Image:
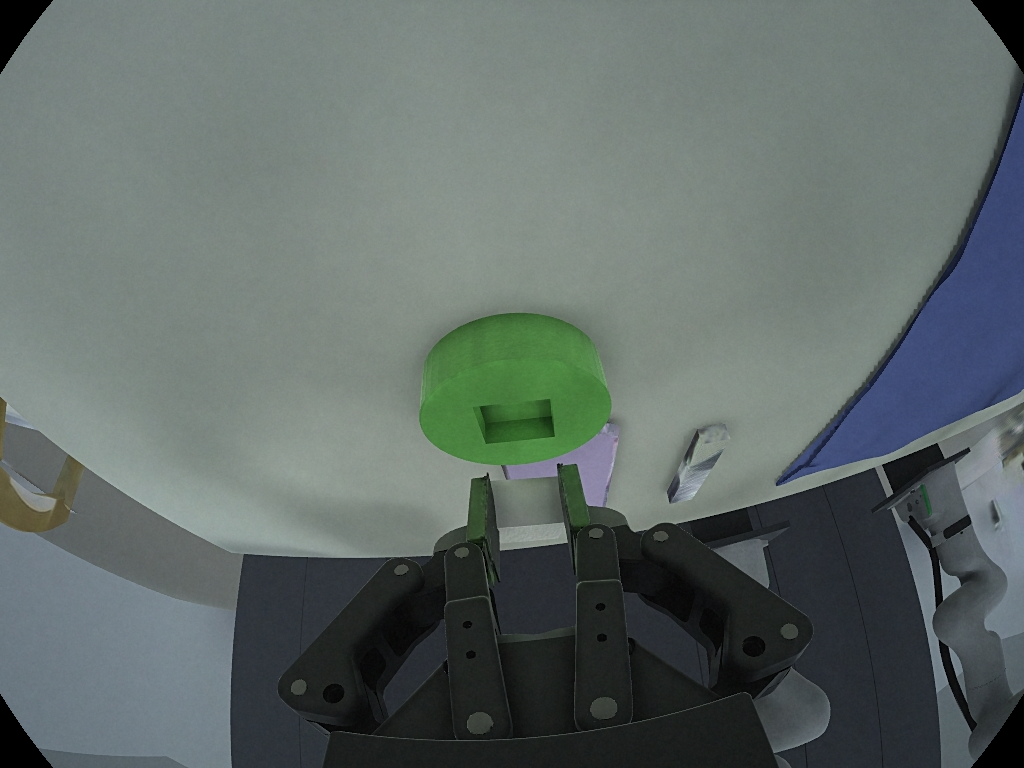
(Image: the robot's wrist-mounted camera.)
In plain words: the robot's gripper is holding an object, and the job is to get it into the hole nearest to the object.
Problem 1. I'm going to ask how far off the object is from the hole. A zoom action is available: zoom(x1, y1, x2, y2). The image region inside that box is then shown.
zoom(360, 350, 610, 600)
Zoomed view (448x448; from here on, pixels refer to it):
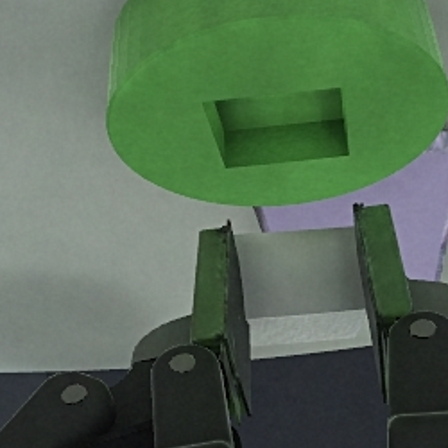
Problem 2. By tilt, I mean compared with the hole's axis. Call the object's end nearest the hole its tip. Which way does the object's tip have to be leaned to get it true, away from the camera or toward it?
Away
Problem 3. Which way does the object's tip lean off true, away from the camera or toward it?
Toward
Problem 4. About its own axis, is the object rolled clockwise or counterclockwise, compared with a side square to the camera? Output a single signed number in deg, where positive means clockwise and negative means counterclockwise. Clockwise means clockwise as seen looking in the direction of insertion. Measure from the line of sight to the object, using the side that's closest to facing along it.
7
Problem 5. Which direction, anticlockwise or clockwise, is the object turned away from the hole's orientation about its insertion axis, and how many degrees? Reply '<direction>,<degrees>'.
clockwise,8
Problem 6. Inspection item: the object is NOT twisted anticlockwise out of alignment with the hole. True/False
True
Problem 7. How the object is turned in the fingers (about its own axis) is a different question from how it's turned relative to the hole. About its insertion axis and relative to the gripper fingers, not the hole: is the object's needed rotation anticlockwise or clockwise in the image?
anticlockwise
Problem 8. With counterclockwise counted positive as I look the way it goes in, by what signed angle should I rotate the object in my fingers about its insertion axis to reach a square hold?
10°
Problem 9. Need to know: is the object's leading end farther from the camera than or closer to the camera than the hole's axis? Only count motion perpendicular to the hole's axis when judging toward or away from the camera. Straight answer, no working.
farther
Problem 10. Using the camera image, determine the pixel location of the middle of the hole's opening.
(280, 131)
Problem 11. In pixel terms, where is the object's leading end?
(291, 251)
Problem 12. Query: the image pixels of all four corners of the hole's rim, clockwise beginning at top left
(202, 101), (349, 86), (348, 155), (221, 168)
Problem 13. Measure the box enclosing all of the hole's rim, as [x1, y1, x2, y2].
[202, 86, 349, 168]
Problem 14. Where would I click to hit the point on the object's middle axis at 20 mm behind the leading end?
(300, 328)
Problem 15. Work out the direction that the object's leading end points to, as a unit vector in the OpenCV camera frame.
[-0.10, -0.82, 0.57]
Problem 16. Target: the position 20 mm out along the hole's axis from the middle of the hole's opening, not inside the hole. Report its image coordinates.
(286, 200)
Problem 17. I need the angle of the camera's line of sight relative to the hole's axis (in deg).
58 degrees
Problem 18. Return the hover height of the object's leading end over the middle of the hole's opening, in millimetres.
29.5 mm
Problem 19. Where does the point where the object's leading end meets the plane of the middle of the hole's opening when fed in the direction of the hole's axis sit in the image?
(282, 149)
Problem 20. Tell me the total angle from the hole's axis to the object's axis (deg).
3 degrees
